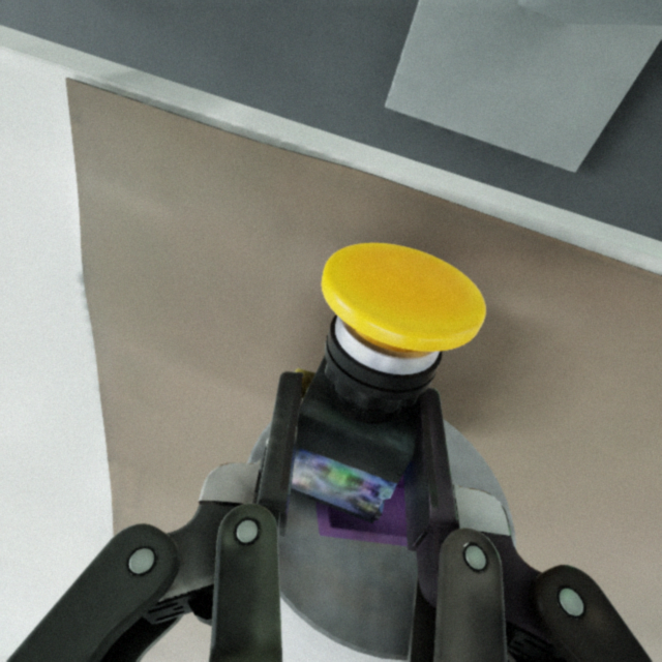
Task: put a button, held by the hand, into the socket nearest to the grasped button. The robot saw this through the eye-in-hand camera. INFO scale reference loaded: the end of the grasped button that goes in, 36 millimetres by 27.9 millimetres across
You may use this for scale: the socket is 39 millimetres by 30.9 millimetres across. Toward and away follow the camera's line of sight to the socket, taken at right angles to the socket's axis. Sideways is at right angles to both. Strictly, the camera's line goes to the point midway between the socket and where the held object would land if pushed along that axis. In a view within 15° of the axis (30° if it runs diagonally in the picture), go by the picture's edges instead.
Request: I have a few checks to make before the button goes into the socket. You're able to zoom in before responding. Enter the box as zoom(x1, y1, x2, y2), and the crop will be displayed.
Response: zoom(120, 270, 490, 640)
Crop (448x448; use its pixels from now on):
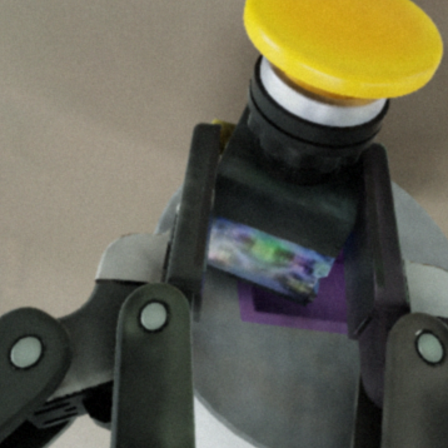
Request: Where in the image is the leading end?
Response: (265, 242)
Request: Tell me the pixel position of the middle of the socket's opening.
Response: (316, 264)
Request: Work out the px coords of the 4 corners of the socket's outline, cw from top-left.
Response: (250, 208), (374, 226), (393, 329), (246, 310)
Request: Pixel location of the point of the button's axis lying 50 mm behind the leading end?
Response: (310, 116)
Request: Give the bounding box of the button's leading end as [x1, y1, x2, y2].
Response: [189, 185, 332, 311]
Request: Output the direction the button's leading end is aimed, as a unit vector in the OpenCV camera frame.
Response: [-0.18, 0.77, 0.61]
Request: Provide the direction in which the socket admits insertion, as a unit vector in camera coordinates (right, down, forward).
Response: [-0.19, 0.77, 0.61]
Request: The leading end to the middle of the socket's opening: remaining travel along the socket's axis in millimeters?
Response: 1 mm
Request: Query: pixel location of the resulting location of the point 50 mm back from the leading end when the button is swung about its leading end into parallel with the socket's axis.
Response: (311, 115)
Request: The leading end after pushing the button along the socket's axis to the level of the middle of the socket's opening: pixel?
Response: (264, 244)
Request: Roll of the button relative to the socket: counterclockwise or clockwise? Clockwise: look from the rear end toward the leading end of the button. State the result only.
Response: Clockwise
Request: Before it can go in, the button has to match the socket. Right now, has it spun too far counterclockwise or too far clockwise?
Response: clockwise
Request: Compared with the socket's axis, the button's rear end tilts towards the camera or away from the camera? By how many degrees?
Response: 0 deg
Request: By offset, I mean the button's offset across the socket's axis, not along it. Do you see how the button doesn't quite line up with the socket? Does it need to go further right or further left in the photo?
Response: It needs to go further right.
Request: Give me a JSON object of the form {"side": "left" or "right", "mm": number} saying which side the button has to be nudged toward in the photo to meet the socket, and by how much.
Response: {"side": "right", "mm": 15}
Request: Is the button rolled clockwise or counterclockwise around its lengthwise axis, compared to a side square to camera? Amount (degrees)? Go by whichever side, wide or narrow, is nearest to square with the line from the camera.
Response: Counterclockwise, 1 deg
